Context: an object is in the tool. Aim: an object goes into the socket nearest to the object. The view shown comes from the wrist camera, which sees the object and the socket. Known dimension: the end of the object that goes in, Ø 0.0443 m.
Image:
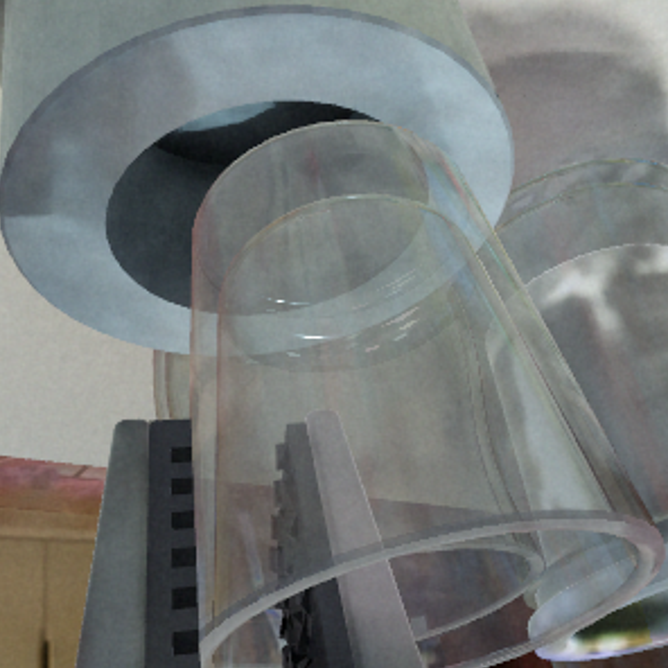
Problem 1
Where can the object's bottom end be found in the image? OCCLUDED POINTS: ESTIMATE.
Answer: (332, 223)

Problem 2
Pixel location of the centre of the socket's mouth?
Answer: (273, 223)

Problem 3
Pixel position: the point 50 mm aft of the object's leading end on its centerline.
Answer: (419, 572)

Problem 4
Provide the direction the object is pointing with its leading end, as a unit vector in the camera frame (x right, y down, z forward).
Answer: [-0.22, -0.78, 0.59]

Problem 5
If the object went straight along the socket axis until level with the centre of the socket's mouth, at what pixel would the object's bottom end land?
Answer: (328, 206)

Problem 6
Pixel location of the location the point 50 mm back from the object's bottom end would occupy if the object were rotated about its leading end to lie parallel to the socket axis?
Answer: (419, 580)

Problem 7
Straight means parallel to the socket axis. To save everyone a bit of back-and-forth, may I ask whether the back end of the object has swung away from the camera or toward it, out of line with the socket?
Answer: Toward

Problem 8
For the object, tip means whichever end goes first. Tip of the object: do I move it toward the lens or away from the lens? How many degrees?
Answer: Toward the lens, 3.1°
